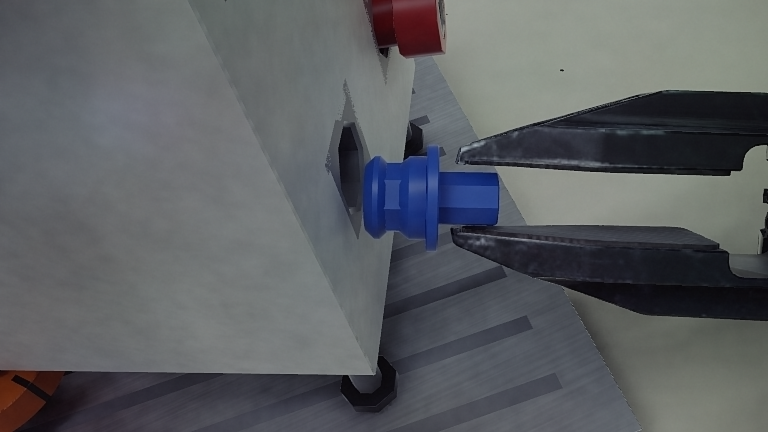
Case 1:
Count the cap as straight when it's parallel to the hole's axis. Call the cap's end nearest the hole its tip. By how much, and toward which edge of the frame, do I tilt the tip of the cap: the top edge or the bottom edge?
4° toward the bottom edge
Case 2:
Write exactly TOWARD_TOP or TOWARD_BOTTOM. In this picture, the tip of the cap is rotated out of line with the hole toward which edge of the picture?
TOWARD_TOP
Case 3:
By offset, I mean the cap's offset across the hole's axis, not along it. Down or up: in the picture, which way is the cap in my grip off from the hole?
down
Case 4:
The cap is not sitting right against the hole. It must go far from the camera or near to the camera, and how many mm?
Far from the camera, by 7 mm.
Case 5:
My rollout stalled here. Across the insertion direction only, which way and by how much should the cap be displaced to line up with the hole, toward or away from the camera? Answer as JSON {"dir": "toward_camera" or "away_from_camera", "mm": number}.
{"dir": "away_from_camera", "mm": 7}
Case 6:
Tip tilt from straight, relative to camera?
9° toward the camera.
